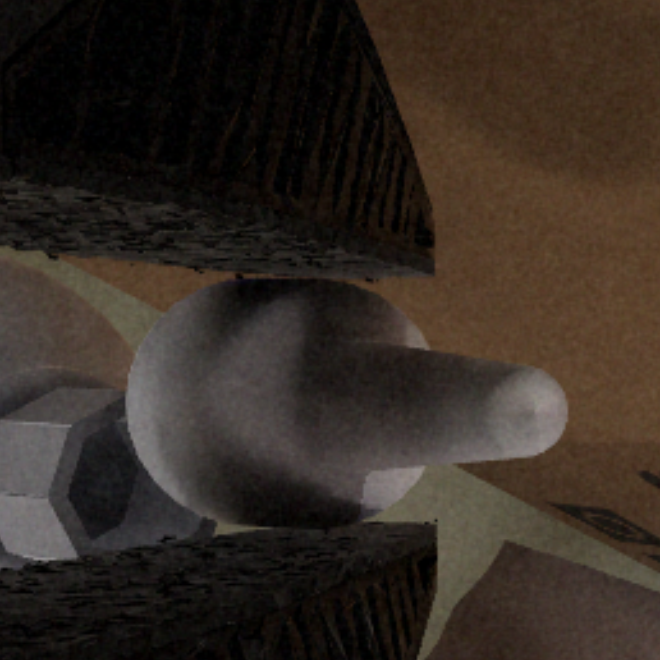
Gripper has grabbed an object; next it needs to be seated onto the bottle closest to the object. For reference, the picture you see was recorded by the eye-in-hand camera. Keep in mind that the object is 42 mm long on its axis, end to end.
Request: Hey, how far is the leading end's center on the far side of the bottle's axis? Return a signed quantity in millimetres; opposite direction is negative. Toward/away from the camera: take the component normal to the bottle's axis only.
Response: 5
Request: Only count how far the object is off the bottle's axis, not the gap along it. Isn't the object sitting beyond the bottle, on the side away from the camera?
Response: Yes
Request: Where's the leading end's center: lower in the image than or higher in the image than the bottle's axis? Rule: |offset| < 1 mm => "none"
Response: higher
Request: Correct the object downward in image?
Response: Yes
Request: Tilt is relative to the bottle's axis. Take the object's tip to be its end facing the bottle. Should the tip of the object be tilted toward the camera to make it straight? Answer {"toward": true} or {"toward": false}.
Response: {"toward": true}
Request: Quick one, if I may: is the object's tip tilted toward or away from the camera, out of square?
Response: Away
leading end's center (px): (246, 401)
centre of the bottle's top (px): (142, 485)
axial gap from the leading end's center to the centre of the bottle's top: 6 mm
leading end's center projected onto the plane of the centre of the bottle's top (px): (206, 399)
